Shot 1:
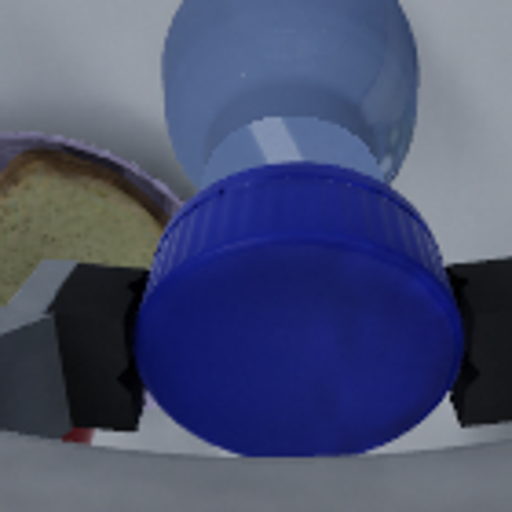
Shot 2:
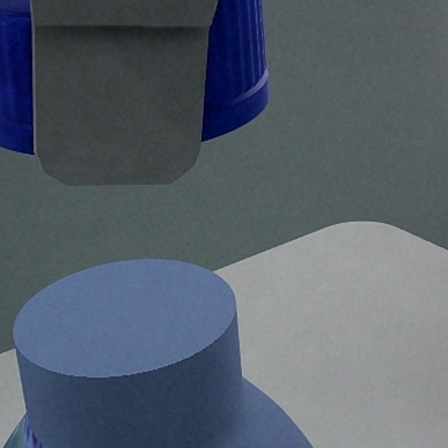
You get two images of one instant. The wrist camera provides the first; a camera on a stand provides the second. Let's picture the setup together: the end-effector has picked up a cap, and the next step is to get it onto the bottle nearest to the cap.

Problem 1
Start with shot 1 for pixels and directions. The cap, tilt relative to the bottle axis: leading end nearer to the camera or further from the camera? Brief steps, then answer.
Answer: If it were straight, the cap would be seen about 38° from end-on
It's seen about 35° from end-on
Its rear end leans 38 - 35 = 3° nearer to the camera, so its leading end points further from the camera
Answer: further
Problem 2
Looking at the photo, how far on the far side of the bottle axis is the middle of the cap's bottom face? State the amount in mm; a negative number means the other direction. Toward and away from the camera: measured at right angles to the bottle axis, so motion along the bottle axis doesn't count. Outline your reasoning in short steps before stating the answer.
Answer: Shot 1: leading end at (297, 286), bottle at (294, 198)
Shot 2: leading end at (122, 107), bottle at (124, 312)
Let g be the gap along the axis, d the offset away from shot 1's camera, and s the offset to the right in shot 1
s ≈ -0.1 mm
In shot 1 it looks 12.8 mm out along the axis: 0.5 g + 0.87 d = 12.8
In shot 2 it looks 28.2 mm out along the axis: 0.87 g - 0.02 d - 0.49 s = 28.2
Solving: g = 32.3 mm, d = -3.8 mm
Answer: -3.8
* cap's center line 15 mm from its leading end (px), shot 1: (298, 353)
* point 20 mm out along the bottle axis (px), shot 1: (296, 258)
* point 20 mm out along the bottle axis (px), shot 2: (107, 192)
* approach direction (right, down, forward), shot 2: [0.13, 0.89, 0.44]
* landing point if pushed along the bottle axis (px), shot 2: (149, 308)
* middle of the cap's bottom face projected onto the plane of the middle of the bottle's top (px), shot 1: (293, 180)
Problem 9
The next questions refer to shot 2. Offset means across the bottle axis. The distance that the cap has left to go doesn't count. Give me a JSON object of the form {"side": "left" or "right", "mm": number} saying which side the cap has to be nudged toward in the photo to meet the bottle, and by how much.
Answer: {"side": "left", "mm": 3.8}
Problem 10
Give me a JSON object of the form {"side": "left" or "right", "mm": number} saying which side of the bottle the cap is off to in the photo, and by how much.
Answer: {"side": "right", "mm": 3.8}
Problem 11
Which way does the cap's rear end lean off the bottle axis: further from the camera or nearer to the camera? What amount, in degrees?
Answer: further, 1°
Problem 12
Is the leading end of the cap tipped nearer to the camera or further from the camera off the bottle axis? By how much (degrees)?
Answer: nearer, 1°
